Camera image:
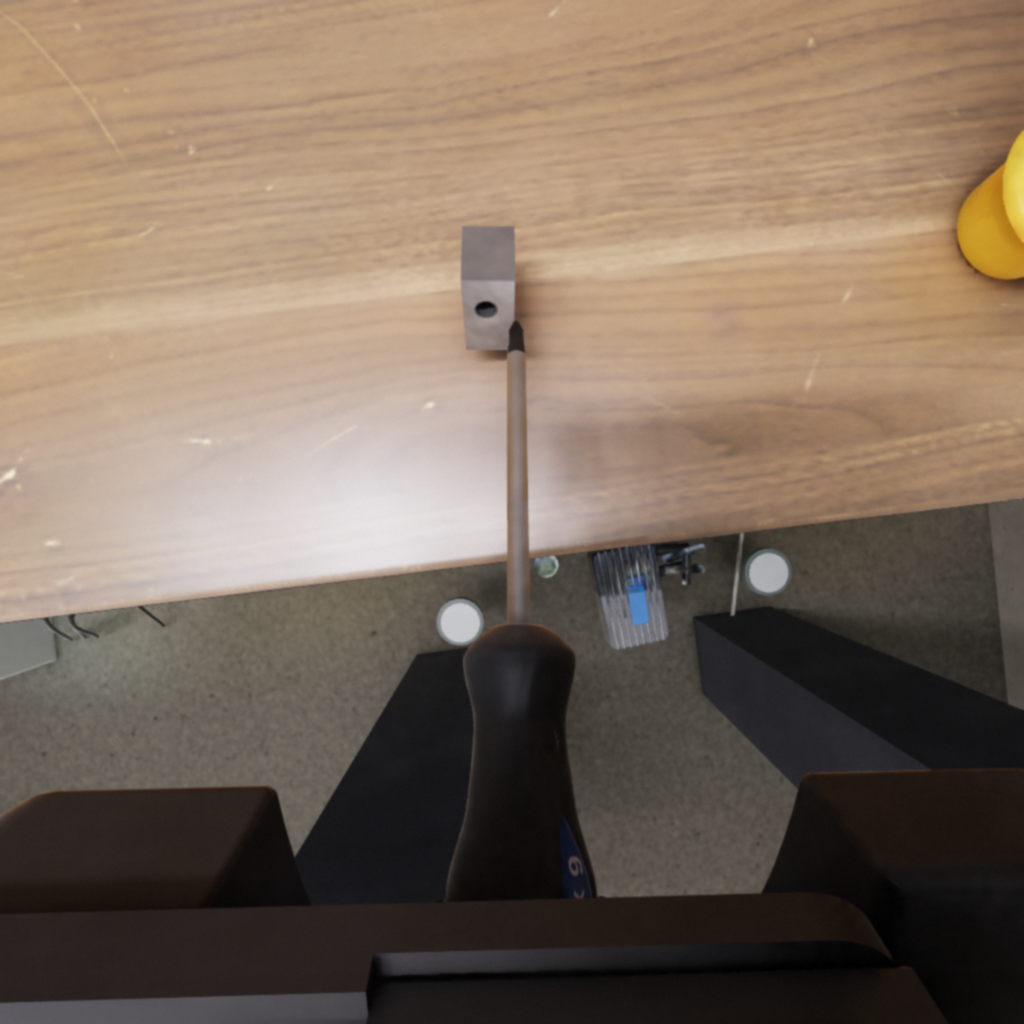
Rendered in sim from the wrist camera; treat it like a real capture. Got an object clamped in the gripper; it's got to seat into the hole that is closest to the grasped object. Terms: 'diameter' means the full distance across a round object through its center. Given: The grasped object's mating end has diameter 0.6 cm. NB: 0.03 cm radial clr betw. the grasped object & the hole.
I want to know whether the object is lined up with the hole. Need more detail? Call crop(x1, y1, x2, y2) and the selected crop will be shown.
crop(450, 280, 590, 420)
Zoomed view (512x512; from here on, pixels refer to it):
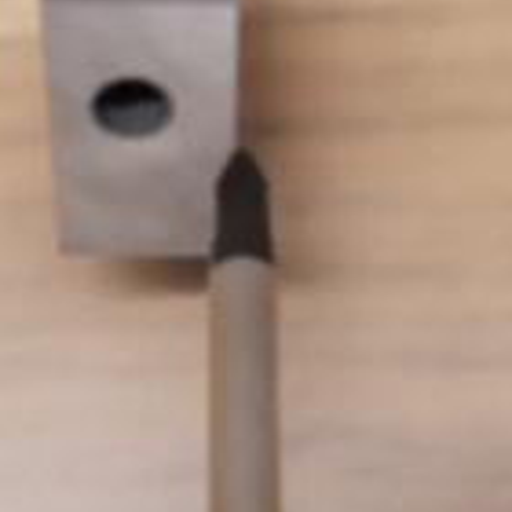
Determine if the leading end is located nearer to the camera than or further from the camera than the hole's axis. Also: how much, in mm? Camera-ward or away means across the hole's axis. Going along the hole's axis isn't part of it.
3 mm further
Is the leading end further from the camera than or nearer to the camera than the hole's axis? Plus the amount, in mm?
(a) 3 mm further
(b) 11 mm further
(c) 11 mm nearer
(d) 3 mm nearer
a
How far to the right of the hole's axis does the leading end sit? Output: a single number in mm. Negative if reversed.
10
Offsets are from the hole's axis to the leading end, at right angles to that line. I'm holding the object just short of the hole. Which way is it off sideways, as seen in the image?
Right.
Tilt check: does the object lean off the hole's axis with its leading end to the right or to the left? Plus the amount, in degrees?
0.6° right
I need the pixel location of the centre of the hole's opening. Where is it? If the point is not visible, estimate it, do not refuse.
x=131, y=108
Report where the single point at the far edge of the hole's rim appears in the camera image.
x=132, y=135
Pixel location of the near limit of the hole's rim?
x=130, y=80
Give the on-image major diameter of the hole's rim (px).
75
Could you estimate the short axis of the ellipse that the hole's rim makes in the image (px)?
54
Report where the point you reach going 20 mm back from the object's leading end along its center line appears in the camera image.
x=242, y=336
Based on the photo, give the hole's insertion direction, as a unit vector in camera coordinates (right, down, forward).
[-0.01, -0.90, 0.44]
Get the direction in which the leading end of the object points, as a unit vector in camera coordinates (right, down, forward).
[0.00, -0.91, 0.41]
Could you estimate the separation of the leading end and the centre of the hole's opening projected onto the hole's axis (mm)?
2
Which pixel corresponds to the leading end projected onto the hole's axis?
x=131, y=127
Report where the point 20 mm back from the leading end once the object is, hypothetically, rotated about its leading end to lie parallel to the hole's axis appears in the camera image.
x=244, y=333
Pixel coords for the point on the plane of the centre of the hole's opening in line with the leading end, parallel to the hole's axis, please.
x=241, y=134
